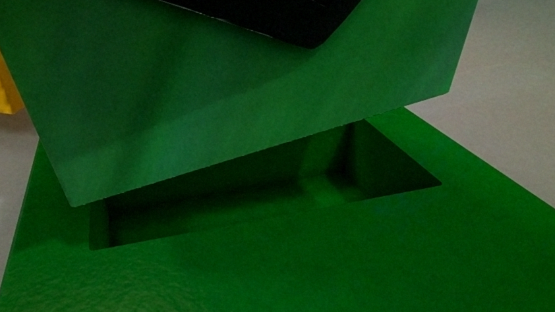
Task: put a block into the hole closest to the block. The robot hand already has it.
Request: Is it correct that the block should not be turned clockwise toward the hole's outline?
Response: No
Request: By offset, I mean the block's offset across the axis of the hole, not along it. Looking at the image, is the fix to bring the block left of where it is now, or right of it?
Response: The fix is to bring it right.
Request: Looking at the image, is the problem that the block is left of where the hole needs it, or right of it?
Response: It's left of it.
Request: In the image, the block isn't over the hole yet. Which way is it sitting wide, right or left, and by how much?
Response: Left, 2.0 mm
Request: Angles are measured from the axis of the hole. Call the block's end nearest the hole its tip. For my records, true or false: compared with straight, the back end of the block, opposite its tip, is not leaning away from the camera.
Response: True
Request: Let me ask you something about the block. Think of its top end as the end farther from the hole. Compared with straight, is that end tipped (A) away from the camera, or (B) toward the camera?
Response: B
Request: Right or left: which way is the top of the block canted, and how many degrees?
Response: Left, 2 degrees
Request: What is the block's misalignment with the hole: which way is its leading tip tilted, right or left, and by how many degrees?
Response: Right, 2 degrees
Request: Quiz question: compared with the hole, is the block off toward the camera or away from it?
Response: Toward it
